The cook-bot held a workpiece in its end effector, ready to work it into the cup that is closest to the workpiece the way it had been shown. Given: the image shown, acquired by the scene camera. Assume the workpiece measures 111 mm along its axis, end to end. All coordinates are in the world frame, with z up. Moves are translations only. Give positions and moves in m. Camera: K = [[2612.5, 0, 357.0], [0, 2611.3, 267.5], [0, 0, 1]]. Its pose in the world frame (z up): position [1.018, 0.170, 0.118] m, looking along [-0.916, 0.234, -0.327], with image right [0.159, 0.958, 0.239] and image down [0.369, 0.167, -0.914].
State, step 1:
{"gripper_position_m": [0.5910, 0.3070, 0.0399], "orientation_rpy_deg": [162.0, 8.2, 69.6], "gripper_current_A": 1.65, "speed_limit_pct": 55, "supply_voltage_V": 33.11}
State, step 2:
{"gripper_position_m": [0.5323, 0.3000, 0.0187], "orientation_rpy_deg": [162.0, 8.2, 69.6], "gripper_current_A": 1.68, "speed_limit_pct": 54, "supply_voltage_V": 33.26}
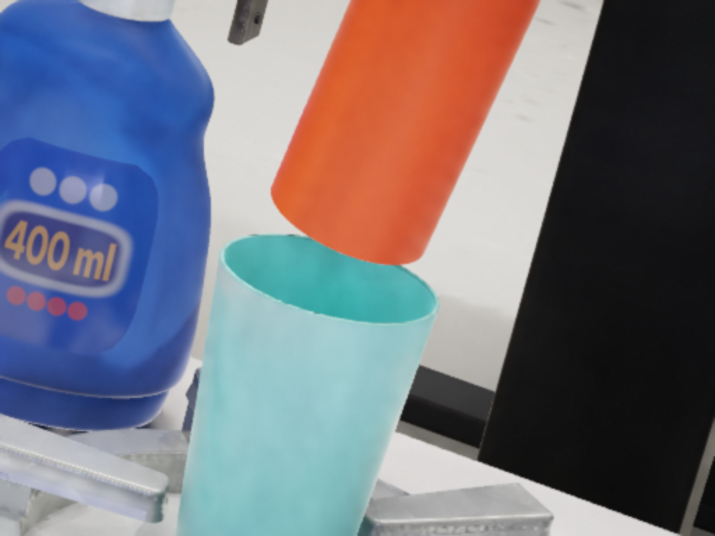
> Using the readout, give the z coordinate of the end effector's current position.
0.0187 m
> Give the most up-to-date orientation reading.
[162.0, 8.2, 69.6]
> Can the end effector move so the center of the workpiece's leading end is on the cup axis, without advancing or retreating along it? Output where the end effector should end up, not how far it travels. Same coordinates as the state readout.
[0.5285, 0.3004, 0.0187]
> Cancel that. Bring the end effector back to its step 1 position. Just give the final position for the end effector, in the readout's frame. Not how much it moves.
[0.5910, 0.3070, 0.0399]
